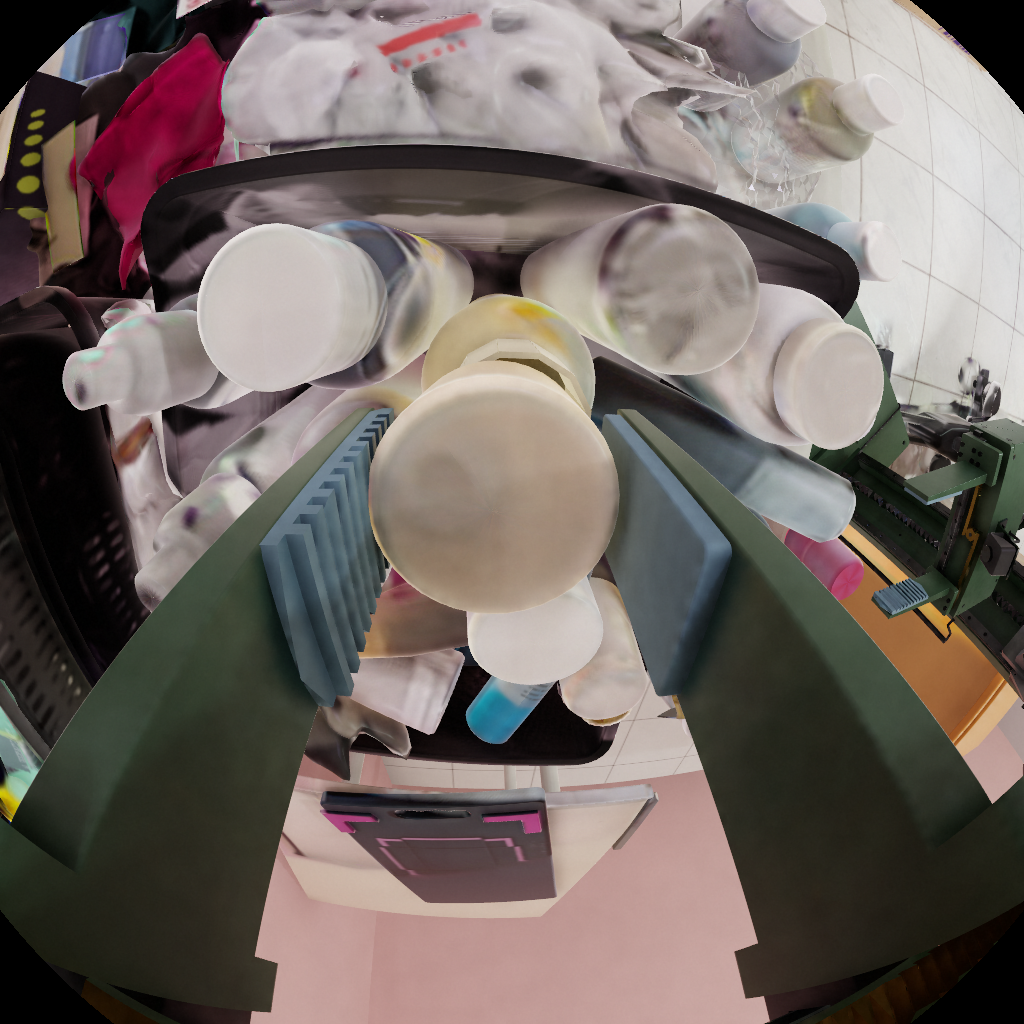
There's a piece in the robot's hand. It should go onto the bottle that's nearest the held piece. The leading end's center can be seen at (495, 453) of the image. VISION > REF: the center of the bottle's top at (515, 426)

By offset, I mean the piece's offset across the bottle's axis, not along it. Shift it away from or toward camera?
Toward
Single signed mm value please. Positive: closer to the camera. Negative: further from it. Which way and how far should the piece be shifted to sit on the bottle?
4.1
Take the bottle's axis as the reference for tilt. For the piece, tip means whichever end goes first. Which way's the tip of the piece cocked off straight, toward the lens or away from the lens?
Away
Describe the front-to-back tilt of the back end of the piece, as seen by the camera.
Leaning toward the camera
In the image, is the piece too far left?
Yes
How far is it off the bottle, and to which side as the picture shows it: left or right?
4.9 mm to the left
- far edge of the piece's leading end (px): (504, 536)
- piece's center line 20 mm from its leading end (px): (496, 484)
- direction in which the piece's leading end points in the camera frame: [-0.04, -0.39, 0.92]
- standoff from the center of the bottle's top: 0.43 cm
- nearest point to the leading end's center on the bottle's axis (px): (517, 432)
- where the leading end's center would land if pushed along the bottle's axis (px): (495, 446)
